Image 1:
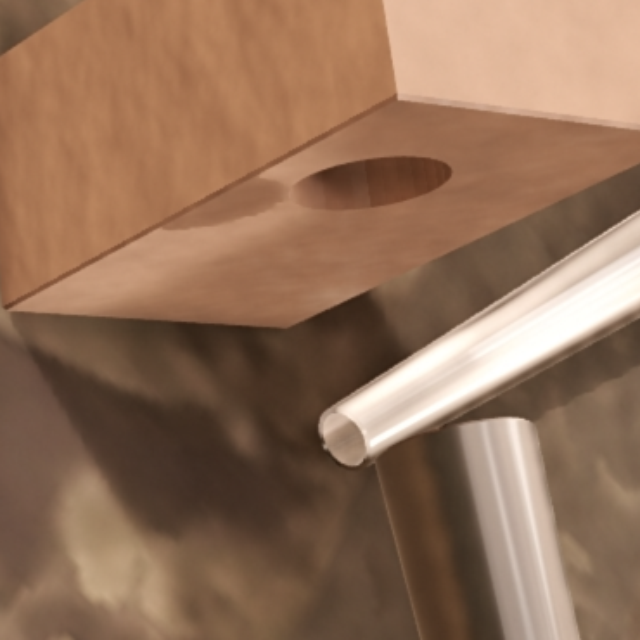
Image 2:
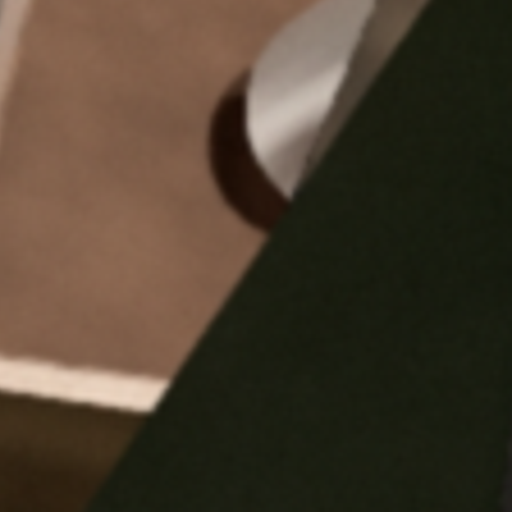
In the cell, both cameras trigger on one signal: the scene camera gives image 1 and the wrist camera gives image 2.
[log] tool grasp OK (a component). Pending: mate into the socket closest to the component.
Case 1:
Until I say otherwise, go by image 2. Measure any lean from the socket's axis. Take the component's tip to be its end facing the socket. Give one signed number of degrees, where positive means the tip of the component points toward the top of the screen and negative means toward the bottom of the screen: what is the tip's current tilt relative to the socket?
3
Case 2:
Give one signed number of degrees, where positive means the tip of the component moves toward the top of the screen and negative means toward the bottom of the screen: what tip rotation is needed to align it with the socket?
-3
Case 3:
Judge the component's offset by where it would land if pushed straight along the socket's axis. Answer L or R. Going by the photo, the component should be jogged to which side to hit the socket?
R
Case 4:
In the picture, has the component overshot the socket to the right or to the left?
It has overshot to the left.
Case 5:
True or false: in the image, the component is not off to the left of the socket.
False
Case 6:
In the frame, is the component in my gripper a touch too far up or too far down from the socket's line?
down
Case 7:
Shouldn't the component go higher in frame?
Yes
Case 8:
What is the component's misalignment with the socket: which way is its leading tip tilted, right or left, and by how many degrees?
Right, 3 degrees
